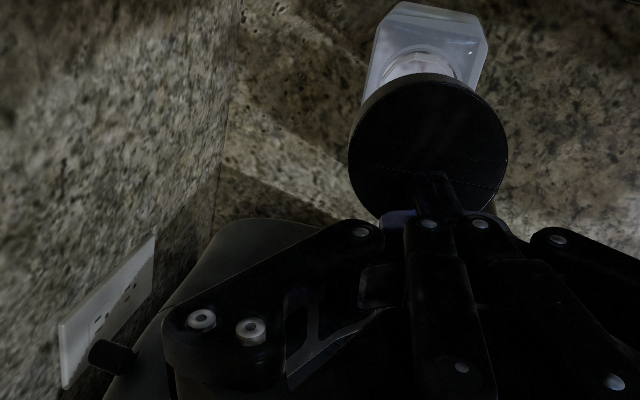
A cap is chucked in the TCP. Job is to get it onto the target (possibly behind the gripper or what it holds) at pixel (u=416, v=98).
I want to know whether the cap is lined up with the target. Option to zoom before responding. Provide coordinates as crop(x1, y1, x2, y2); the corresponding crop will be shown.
crop(220, 0, 590, 370)
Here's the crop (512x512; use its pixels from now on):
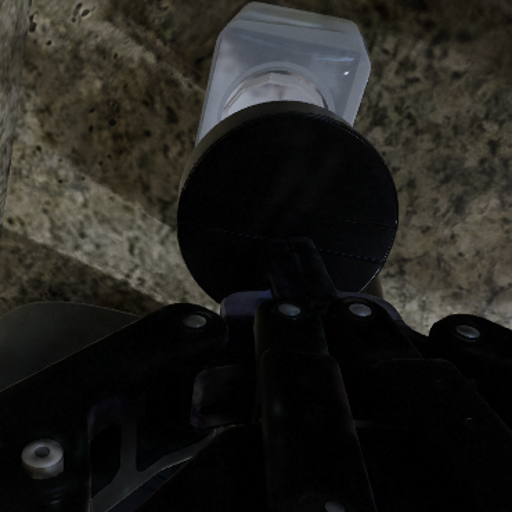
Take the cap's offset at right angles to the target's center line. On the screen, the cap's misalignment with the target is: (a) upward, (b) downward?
(a) upward
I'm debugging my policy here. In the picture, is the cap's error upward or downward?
Upward
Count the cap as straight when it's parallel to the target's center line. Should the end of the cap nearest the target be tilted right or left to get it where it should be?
right
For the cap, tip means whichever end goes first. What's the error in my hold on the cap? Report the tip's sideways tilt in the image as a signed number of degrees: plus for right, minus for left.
-9°
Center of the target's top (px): (271, 135)
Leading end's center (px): (276, 201)
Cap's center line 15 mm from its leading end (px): (283, 218)
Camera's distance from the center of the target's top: 31.1 cm
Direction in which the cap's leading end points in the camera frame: [0.08, -0.40, 0.91]
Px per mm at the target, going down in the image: 2.2
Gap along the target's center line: 122.5 mm
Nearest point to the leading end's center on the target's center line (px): (243, 249)
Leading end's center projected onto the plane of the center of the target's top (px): (293, 101)
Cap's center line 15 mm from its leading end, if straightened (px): (273, 221)
